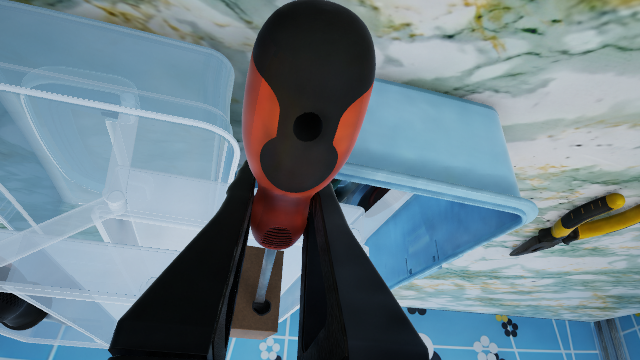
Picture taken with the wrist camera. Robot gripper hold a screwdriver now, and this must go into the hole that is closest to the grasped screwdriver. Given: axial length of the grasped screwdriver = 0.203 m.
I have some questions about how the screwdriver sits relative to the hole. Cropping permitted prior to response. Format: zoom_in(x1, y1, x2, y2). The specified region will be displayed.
zoom_in(220, 250, 320, 350)
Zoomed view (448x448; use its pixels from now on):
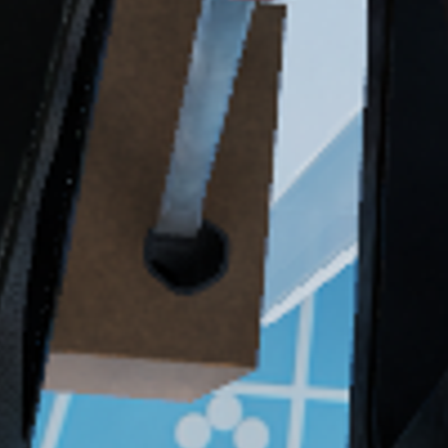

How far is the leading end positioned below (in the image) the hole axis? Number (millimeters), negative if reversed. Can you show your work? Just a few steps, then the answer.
Leading end at [172, 241], hole at [187, 251]
Gap along the axis ≈ 2.7 mm
Pushed straight in, it lands at [169, 244]
Its miss has a component of 5.7 px up in the image
Scale that way ≈ 7.5 px/mm
Offset = 5.7 / 7.5 = 0.8 mm
=> -0.8

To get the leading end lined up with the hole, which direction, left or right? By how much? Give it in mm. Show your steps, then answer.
Leading end at [172, 241], hole at [187, 251]
Gap along the axis ≈ 2.7 mm
Pushed straight in, it lands at [169, 244]
Its miss has a component of 18.8 px left
Scale that way ≈ 7.19 px/mm
Offset = 18.8 / 7.19 = 2.6 mm
=> right, 2.6 mm

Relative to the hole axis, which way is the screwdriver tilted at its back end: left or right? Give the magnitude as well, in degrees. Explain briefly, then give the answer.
Leading end at [172, 241]
50 mm back along its center line: [202, 108]
If it were straight, that would be at [261, 163]
The difference has a component of 60.1 px left
At about 8.64 px/mm, that's 60.1 / 8.64 = 7.0 mm
Its back end leans asin(7.0 / 50) = 8° that way, so its leading end points right
=> left, 8°

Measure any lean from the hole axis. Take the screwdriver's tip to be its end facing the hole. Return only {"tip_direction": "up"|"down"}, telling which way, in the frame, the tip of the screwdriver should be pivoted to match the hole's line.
{"tip_direction": "up"}

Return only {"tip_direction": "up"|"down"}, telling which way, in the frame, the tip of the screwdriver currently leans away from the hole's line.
{"tip_direction": "down"}
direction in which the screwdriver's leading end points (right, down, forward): [-0.19, 0.55, 0.81]
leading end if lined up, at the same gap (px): [191, 248]
